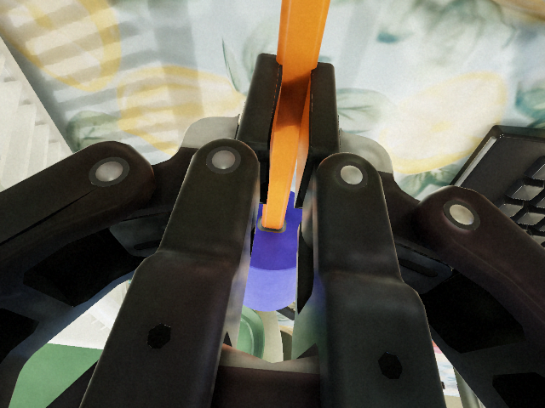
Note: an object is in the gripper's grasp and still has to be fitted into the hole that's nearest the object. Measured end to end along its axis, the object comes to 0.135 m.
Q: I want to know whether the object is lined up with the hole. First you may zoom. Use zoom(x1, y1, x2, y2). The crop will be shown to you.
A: zoom(220, 170, 320, 270)
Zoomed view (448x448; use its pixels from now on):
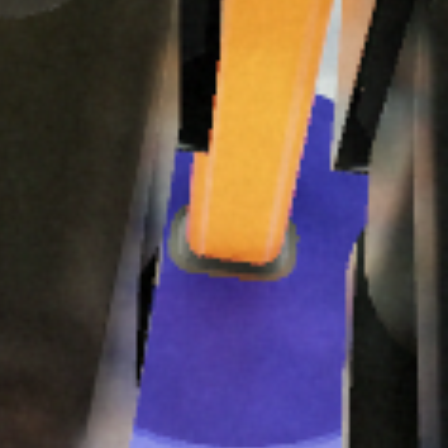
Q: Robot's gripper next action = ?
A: Tilt the object's rear end 5° to the far side, pivoting on its leading end. Shift the object 1.5 mm to the far side. Then push it straight in.
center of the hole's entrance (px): (233, 240)
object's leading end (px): (233, 242)
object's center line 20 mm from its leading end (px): (248, 143)
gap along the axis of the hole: 1.8 mm
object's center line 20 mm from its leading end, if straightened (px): (248, 130)
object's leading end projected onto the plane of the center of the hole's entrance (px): (232, 251)
